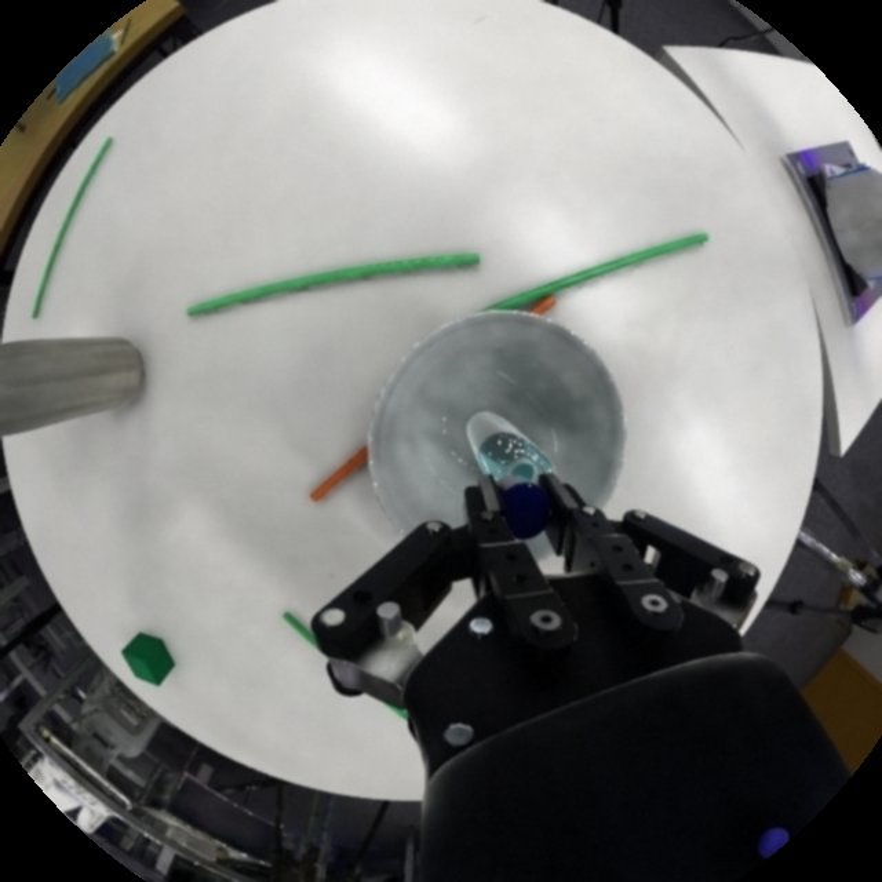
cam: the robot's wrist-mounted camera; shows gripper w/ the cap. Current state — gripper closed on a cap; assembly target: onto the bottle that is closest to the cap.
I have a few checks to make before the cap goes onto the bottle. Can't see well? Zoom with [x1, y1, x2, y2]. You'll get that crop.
[430, 420, 570, 560]
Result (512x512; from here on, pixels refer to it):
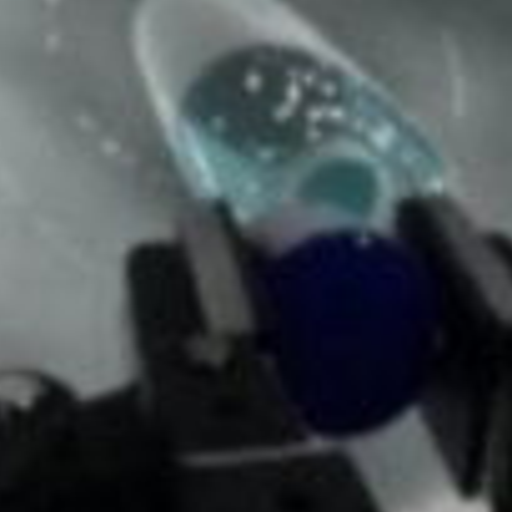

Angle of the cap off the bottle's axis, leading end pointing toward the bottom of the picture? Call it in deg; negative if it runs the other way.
9

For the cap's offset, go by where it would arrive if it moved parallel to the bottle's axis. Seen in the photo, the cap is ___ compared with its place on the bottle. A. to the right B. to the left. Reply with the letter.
B

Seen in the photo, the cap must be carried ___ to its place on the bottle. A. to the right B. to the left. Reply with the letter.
A

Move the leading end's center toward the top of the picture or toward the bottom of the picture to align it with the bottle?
up

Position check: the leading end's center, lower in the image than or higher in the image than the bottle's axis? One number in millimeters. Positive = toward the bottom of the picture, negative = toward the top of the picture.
8

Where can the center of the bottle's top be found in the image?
[331, 190]

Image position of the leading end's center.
[298, 290]

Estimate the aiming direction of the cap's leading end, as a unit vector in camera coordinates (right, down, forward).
[-0.01, -0.05, 1.00]

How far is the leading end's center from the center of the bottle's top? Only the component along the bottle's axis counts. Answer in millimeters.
19 mm

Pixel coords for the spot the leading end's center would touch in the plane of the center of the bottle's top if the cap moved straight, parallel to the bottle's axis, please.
[273, 242]
